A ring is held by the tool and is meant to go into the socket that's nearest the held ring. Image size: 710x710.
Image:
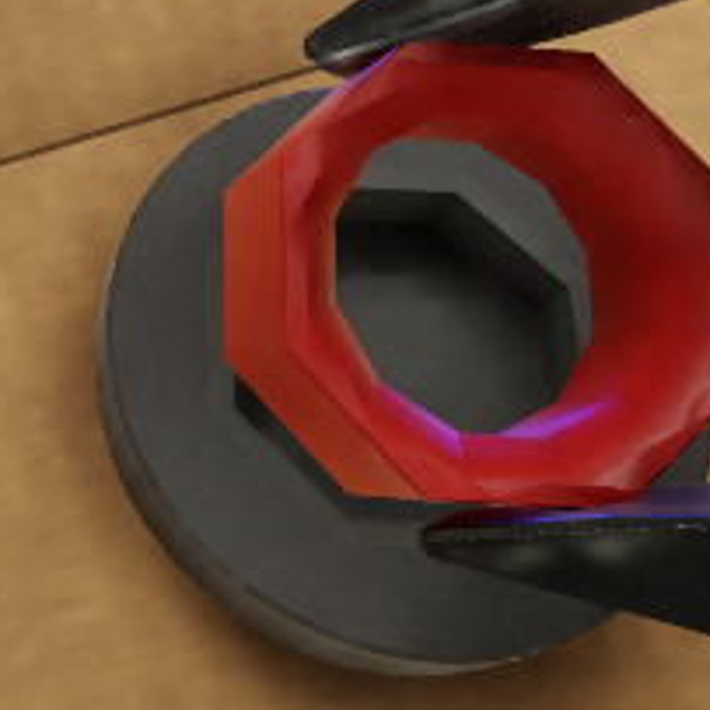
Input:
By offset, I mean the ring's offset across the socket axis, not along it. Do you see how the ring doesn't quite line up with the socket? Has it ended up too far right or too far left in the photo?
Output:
It's ended up too far left.
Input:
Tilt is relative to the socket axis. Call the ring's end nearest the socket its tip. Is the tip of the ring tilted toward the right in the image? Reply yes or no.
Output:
no
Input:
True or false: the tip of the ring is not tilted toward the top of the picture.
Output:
False
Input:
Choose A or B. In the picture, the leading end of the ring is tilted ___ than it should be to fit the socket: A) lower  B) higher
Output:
B
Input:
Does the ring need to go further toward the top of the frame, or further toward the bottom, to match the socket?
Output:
Further toward the top
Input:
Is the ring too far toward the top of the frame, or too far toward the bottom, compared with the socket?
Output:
Too far toward the bottom
